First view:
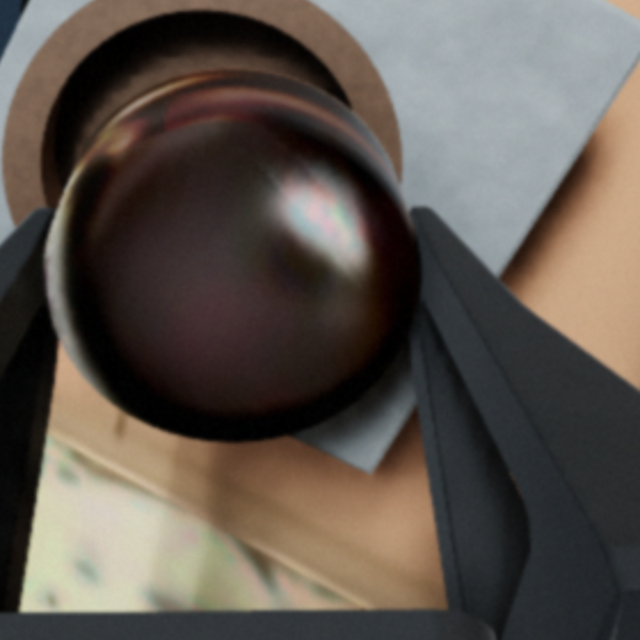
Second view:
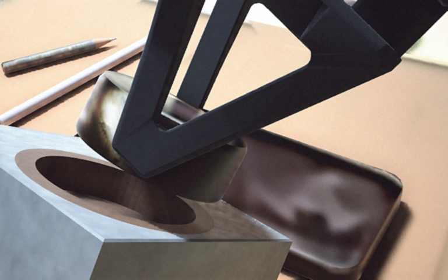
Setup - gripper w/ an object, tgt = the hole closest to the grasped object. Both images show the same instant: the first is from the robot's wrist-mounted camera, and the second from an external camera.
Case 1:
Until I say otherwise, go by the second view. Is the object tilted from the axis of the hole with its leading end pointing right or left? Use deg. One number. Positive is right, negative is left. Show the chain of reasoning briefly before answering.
Leading end at [149, 161]
20 mm back along its center line: [177, 108]
If it were straight, that would be at [170, 105]
The difference has a component of 7.1 px right
At about 3.07 px/mm, that's 7.1 / 3.07 = 2.3 mm
Its rear end leans asin(2.3 / 20) = 7° that way, so its leading end points left
Final answer: -7

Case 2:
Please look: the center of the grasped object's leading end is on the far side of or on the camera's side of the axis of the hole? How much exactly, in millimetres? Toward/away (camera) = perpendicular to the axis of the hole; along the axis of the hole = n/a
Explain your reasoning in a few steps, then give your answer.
The second view: leading end at [149, 161], hole at [117, 188]
The first view: leading end at [233, 225], hole at [202, 170]
Let g be the gap along the axis, d the offset away from the second view's camera, and s the offset to the right in the second view
s ≈ 6.7 mm
In the second view it looks 11.9 mm out along the axis: 0.97 g + 0.25 d = 11.9
In the first view it looks 5.9 mm across the axis (right is positive): 0.93 d + 0.36 s = 5.9
Solving: g = 11.3 mm, d = 3.8 mm
Final answer: 3.8 mm to the far side

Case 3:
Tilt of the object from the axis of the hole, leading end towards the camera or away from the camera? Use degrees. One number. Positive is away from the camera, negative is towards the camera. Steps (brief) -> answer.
If it were straight, the object would be seen about 79° from end-on
It's seen about 77° from end-on
Its rear end leans 79 - 77 = 2° towards the camera, so its leading end points away from the camera
Final answer: +2

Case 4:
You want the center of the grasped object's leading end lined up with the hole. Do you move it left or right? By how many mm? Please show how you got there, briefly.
Leading end at [149, 161], hole at [117, 188]
Gap along the axis ≈ 11.3 mm
Pushed straight in, it lands at [138, 192]
Its miss has a component of 20.5 px right
Scale that way ≈ 3.05 px/mm
Offset = 20.5 / 3.05 = 6.7 mm
Final answer: 6.7 mm left

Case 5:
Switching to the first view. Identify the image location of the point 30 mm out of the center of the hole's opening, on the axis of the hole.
[195, 236]

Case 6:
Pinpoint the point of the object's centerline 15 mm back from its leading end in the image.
[233, 274]

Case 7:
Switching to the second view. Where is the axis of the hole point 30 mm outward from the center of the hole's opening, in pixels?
[149, 102]

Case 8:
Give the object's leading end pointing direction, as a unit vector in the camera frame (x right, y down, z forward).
[-0.47, 0.87, 0.15]

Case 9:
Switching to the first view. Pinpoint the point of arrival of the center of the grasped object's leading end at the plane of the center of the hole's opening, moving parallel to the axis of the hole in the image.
[234, 202]
